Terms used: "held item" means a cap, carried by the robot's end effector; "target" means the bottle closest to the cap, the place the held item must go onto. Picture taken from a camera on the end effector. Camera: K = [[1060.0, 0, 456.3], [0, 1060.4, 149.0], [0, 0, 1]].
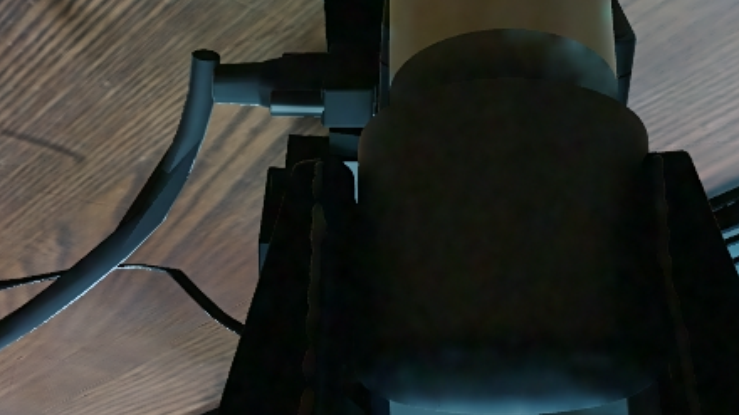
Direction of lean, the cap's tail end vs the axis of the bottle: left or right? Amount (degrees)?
0 degrees

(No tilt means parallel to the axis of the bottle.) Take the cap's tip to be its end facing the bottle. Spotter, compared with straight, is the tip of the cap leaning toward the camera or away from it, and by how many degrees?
Toward the camera, 4°

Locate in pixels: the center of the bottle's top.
(503, 105)

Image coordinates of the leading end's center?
(502, 150)

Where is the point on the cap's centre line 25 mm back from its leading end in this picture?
(507, 371)

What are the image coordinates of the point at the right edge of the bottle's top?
(619, 101)

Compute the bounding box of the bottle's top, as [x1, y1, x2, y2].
[390, 37, 617, 161]

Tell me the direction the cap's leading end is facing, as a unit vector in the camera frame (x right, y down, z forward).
[0.00, -0.90, 0.44]

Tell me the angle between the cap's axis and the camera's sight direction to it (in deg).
64 degrees

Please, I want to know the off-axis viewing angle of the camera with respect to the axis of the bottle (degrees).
57 degrees

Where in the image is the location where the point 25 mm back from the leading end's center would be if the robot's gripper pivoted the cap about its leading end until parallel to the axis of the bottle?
(509, 365)

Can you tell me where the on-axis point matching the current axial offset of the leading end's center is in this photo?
(504, 148)

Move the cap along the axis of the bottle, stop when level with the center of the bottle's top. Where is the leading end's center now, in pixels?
(501, 106)
